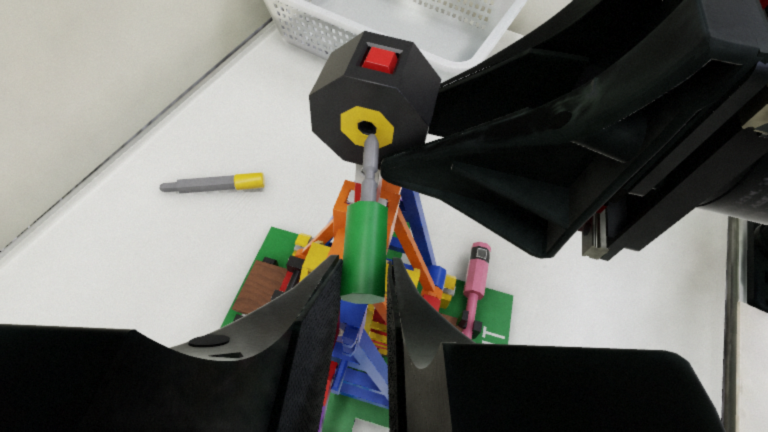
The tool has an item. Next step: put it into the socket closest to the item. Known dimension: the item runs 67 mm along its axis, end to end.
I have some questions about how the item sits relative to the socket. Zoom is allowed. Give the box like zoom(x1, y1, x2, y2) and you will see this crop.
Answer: zoom(320, 100, 420, 200)
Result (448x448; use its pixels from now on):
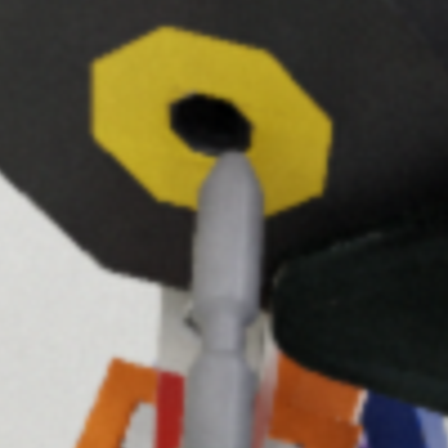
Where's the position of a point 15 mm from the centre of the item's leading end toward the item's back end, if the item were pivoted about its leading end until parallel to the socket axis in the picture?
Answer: (188, 281)
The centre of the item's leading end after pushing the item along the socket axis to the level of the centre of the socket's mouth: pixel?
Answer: (237, 147)
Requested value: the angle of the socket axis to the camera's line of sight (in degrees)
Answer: 48
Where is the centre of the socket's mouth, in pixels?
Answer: (210, 128)
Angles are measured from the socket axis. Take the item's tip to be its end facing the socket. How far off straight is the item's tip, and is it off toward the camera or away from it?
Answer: 6°, toward the camera
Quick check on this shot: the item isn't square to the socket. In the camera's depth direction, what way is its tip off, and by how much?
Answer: Toward the camera, 6°
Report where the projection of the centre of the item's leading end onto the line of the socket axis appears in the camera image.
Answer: (206, 139)
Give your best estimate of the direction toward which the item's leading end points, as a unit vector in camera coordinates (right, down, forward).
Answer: [0.04, -0.91, 0.41]
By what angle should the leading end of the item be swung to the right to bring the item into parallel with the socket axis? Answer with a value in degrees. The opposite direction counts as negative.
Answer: 14
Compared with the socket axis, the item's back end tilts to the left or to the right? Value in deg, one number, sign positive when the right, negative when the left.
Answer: 14
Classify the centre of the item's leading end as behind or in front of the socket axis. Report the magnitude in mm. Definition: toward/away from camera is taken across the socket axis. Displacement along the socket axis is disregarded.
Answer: 0.9 mm behind
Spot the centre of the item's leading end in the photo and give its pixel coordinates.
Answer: (233, 158)
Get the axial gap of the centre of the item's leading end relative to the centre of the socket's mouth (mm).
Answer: 1.4
